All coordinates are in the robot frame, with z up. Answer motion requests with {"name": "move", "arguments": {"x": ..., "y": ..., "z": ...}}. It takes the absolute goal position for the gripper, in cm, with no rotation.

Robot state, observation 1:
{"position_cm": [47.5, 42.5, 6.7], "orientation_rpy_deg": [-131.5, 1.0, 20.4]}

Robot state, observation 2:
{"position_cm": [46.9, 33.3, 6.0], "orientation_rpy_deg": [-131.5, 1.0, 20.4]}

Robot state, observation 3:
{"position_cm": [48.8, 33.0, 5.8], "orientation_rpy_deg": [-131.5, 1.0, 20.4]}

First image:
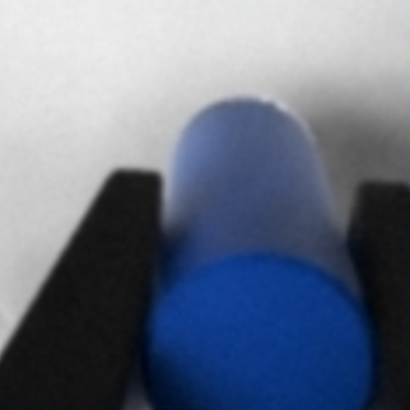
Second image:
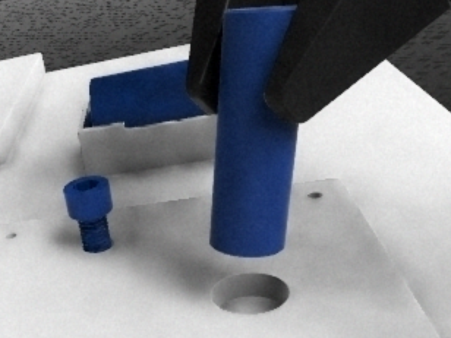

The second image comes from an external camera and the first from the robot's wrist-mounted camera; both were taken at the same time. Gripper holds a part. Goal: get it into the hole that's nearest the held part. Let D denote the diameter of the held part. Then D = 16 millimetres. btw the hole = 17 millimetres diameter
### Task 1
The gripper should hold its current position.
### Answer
{"name": "move", "arguments": {"x": 48.8, "y": 33.0, "z": 5.8}}
